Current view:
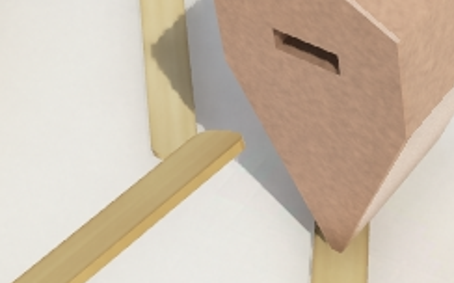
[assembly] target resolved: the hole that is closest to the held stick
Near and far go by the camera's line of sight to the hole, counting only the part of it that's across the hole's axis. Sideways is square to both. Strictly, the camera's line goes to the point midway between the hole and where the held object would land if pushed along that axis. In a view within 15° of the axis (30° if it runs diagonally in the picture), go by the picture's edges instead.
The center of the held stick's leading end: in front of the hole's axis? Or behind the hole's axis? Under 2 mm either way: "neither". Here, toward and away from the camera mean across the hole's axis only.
neither
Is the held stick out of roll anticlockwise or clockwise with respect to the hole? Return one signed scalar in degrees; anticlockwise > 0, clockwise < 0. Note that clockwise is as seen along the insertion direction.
20
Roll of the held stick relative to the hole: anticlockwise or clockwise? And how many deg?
20° anticlockwise
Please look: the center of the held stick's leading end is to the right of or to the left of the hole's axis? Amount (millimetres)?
0.2 mm left
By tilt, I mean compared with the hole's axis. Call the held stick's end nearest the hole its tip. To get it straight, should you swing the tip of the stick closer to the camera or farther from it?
closer
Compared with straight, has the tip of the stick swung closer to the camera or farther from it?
farther
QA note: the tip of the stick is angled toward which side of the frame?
Right
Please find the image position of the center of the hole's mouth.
[306, 51]
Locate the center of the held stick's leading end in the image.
[227, 135]
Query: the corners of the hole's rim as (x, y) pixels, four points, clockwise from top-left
[272, 27], [337, 55], [340, 75], [275, 48]
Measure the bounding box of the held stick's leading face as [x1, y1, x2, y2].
[204, 128, 251, 142]
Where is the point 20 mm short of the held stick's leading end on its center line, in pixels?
[139, 207]
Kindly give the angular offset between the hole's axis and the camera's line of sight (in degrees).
57
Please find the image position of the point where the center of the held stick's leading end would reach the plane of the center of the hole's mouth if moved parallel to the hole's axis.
[305, 51]
